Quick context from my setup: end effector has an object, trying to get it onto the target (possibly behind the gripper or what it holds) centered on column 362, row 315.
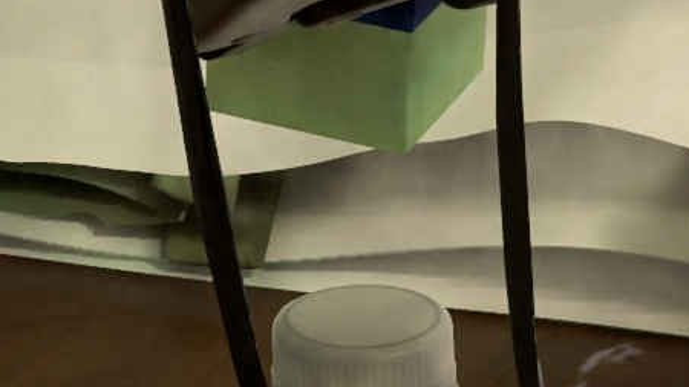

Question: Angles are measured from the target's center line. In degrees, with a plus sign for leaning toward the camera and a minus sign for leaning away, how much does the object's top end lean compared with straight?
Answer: +6.4°
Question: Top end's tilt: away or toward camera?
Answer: toward
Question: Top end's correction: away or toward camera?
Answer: away
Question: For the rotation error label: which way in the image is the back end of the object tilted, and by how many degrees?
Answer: Right, 3.8°
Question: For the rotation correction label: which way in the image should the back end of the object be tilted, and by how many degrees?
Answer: Left, 3.8°
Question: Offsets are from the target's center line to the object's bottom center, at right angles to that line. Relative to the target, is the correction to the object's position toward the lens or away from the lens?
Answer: Away from the lens
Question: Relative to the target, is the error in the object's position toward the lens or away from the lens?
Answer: Toward the lens
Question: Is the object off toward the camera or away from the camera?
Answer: toward the camera
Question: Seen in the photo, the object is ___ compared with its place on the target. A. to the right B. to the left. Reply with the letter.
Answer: B
